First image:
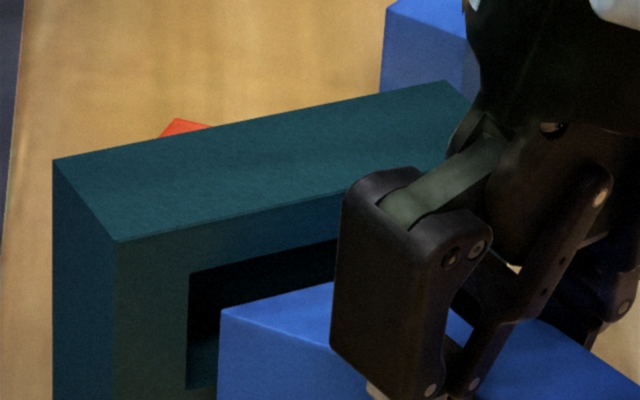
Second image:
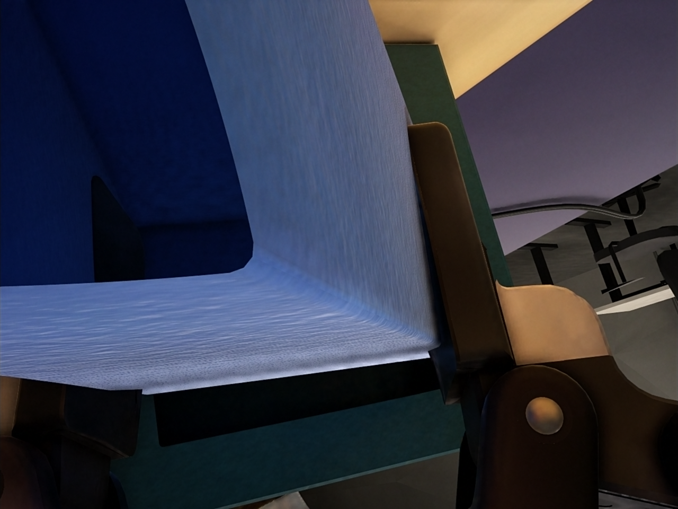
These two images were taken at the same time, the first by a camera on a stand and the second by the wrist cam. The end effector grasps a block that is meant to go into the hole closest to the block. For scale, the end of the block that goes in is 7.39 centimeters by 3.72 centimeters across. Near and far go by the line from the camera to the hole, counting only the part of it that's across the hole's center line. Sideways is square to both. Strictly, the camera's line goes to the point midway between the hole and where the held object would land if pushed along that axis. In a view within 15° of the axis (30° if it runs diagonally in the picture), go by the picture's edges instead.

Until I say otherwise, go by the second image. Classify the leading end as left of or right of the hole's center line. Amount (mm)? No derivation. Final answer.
3.8 mm left
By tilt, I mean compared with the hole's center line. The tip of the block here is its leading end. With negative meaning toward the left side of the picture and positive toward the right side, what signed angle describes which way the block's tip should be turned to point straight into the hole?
-4.1°
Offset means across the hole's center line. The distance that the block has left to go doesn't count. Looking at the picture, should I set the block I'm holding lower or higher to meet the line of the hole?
lower
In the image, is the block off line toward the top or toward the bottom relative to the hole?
Toward the top
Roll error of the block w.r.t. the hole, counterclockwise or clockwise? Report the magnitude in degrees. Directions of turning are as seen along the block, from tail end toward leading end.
3.4 degrees clockwise
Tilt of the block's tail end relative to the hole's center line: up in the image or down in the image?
down
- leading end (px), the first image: (331, 339)
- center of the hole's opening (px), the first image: (312, 302)
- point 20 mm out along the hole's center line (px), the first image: (347, 341)
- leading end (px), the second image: (305, 292)
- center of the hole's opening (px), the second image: (312, 330)
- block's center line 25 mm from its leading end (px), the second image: (323, 269)
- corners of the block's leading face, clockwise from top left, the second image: (133, 227), (440, 205), (466, 353), (143, 395)
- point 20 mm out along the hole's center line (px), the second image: (334, 308)
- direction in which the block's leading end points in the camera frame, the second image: [-0.20, 0.24, 0.95]
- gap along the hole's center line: 8.2 mm
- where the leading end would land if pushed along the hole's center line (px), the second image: (297, 302)
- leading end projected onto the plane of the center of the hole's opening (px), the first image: (318, 323)
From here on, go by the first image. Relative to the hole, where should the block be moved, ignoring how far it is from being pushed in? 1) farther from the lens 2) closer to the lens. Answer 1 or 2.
2
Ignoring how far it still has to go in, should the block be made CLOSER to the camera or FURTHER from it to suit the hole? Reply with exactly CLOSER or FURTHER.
CLOSER
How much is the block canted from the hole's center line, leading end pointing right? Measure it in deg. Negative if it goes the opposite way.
-7.8
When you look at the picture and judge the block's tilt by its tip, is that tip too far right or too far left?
The tip is too far left.
